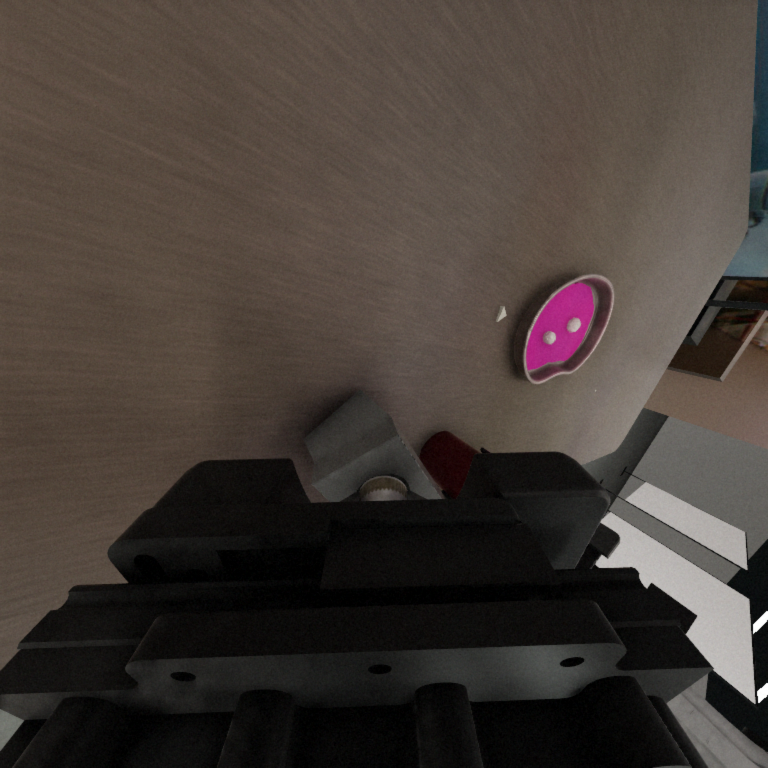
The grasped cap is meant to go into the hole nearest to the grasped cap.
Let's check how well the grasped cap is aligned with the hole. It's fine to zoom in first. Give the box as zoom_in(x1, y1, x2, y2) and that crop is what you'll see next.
zoom_in(320, 430, 440, 550)
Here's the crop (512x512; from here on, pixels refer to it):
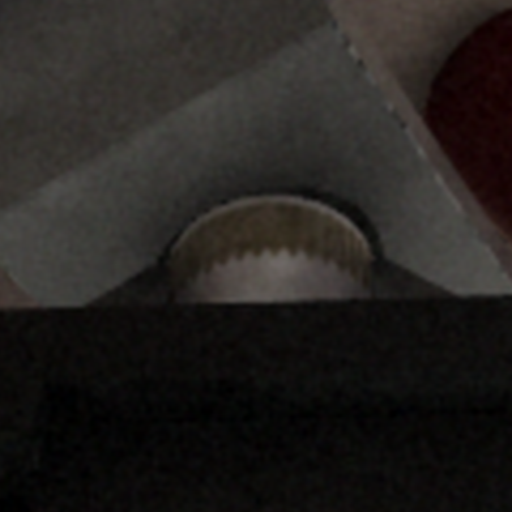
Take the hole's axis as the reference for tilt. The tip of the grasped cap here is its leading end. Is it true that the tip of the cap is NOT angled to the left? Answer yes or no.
yes
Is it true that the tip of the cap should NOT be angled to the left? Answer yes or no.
no
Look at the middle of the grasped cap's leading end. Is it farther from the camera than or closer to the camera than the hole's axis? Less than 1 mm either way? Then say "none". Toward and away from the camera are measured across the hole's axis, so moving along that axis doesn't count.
Closer
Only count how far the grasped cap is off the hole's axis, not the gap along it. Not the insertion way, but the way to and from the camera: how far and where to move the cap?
6 mm farther from the camera
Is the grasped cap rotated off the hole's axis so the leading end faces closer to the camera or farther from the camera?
Farther
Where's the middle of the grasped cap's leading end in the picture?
[270, 274]
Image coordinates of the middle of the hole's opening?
[269, 279]
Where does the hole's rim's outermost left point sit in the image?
[152, 309]
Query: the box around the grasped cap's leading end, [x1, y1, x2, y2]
[166, 193, 373, 348]
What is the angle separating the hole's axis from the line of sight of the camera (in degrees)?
49 degrees
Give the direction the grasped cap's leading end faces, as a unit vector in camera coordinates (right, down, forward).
[-0.03, -0.39, 0.92]
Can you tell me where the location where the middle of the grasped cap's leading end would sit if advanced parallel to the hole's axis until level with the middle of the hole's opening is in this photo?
[265, 252]
